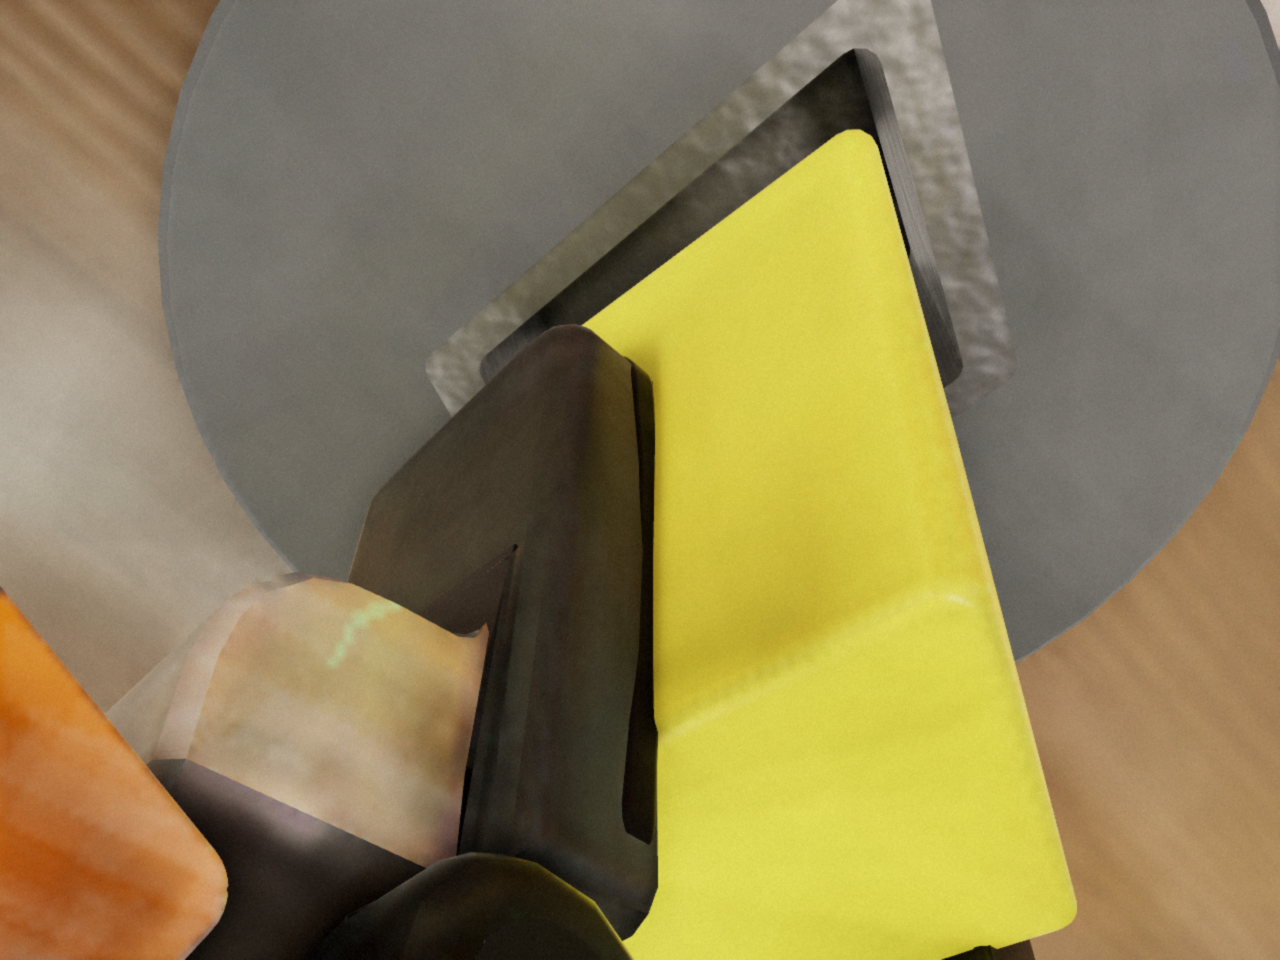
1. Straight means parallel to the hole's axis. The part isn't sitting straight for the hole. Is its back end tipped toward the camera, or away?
Away
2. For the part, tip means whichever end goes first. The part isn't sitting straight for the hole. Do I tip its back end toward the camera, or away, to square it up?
Toward
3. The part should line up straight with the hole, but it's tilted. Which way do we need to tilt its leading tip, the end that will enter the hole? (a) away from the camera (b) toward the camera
a
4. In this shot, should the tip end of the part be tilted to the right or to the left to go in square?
It should be tilted to the left.
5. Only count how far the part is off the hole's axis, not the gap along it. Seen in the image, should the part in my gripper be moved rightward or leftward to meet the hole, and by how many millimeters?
Rightward, 2 mm
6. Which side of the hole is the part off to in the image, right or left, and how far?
Left, 2 mm
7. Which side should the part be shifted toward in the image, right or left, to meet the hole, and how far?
Right, 2 mm
